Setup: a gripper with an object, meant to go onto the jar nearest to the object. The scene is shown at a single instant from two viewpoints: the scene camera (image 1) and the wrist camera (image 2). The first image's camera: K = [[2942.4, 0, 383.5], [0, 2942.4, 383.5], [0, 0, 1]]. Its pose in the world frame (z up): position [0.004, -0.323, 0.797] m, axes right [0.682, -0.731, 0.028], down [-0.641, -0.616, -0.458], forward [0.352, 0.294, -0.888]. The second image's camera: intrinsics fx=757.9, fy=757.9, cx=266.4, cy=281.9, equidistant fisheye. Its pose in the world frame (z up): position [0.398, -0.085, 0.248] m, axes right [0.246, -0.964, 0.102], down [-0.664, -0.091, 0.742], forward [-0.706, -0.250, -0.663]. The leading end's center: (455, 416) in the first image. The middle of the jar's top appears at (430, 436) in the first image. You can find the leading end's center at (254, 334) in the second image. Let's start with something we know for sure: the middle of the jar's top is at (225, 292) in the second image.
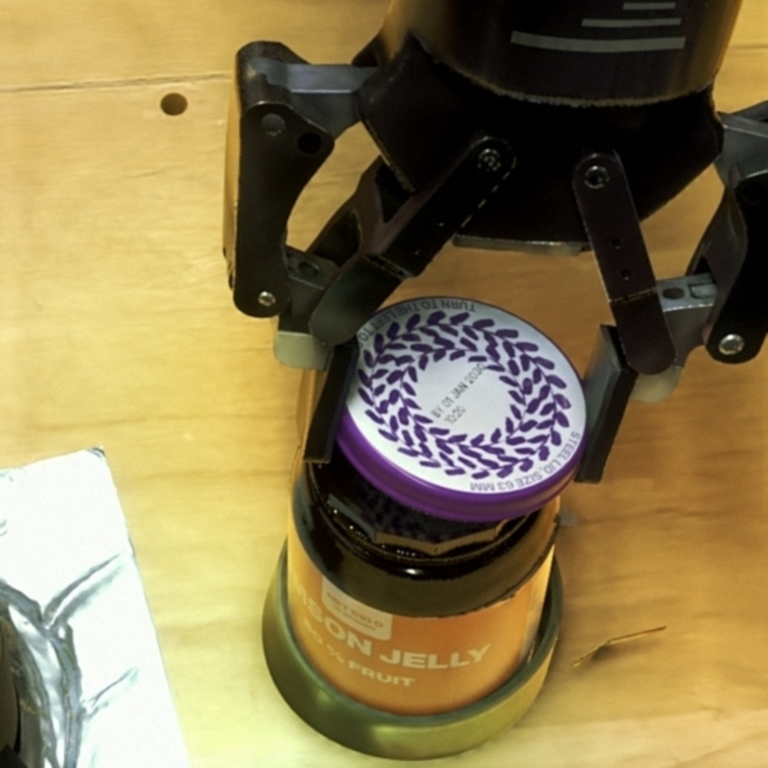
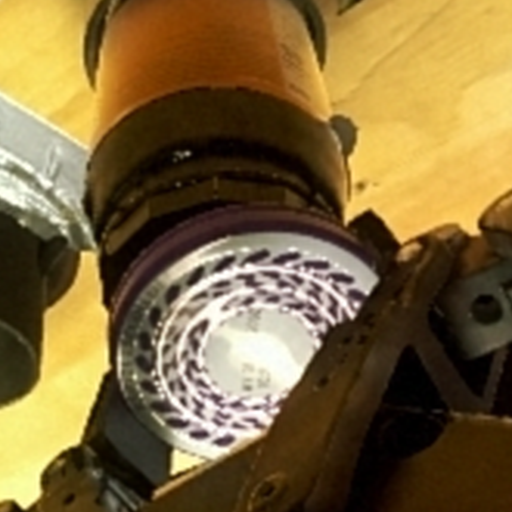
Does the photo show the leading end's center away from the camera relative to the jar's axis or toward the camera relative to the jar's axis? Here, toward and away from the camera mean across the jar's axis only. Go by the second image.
Toward
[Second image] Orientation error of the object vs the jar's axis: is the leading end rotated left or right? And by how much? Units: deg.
Left, 4 degrees
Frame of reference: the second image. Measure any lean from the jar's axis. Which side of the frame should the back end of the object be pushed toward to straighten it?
Left
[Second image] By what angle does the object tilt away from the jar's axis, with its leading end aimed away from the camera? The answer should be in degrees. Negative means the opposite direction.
16
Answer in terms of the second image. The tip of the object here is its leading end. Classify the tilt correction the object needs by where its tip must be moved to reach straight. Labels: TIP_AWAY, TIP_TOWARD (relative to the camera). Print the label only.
TIP_TOWARD
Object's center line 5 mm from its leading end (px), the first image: (460, 404)
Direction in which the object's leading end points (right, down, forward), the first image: [-0.21, 0.63, 0.75]
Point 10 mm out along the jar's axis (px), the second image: (227, 324)
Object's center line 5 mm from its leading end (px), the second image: (257, 347)
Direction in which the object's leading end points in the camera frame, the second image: [-0.15, -0.52, 0.84]
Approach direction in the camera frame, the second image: [-0.10, -0.74, 0.66]
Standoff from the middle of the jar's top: 14.5 mm
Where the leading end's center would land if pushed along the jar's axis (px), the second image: (248, 286)
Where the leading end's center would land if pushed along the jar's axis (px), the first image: (452, 442)
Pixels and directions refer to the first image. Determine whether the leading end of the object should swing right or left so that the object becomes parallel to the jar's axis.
Right
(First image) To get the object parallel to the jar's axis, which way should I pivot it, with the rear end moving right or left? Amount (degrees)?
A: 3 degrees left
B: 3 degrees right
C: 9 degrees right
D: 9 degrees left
D
